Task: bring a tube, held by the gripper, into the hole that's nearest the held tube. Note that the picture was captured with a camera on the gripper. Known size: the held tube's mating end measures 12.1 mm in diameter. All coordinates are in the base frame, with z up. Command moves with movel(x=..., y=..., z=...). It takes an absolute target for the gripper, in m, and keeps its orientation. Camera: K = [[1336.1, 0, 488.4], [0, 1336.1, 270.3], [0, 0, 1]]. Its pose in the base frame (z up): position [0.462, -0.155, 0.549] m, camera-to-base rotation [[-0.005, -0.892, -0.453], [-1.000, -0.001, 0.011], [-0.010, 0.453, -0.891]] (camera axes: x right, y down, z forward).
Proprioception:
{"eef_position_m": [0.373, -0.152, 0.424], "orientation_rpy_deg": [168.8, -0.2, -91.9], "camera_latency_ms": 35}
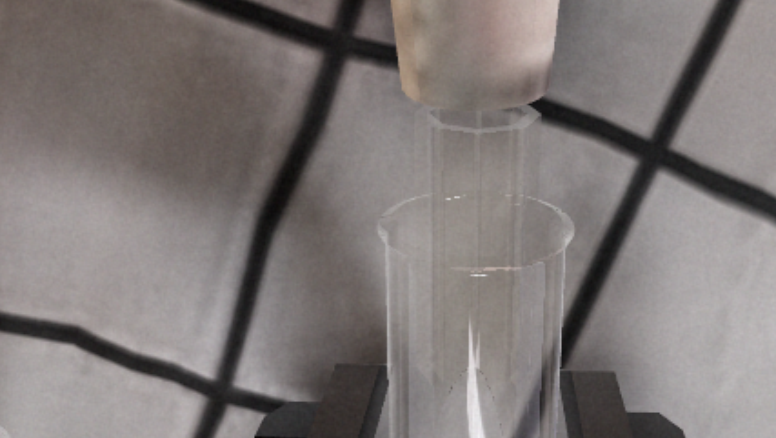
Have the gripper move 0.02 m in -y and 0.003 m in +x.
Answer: movel(x=0.376, y=-0.172, z=0.424)
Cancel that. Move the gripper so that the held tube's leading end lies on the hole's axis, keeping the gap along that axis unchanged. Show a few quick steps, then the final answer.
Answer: Now at [0.373, -0.152, 0.424]
Move by [0.000, 0.000, 0.002]
x: 0.373 + 0.000 = 0.373
y: -0.152 + 0.000 = -0.152
z: 0.424 + 0.002 = 0.426
Answer: movel(x=0.373, y=-0.152, z=0.426)
